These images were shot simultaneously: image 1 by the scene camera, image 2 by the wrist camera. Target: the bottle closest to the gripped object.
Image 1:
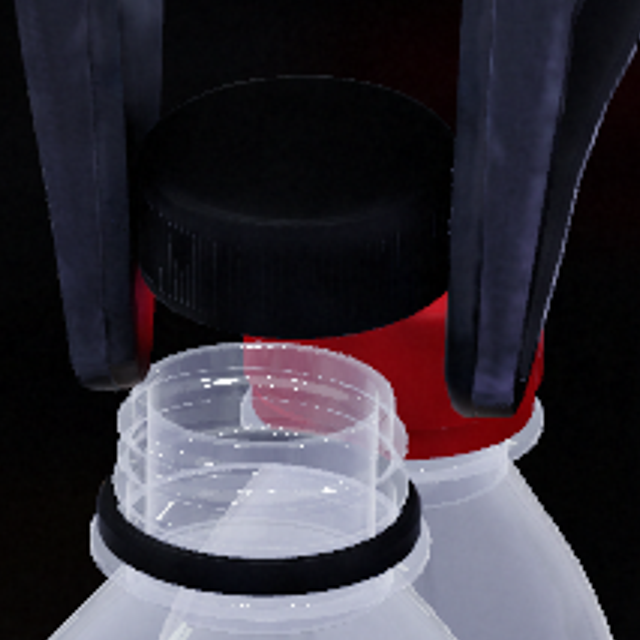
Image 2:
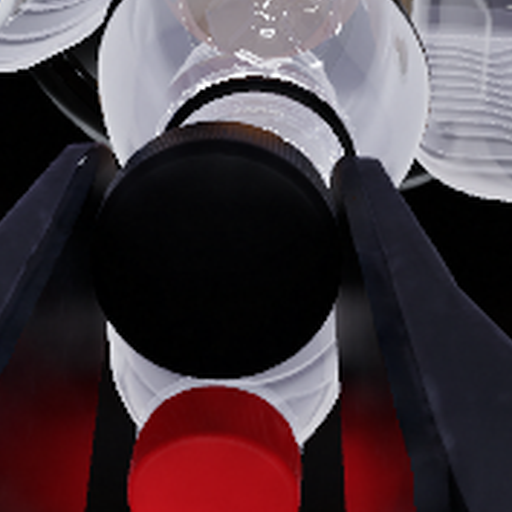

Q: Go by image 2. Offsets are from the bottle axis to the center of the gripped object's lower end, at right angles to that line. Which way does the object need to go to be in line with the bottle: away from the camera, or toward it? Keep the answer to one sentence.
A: It needs to go away from the camera.

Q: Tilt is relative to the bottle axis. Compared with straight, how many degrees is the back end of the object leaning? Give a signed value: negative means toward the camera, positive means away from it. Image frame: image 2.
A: -8°

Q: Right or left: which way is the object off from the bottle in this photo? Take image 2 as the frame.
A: It's off to the left.
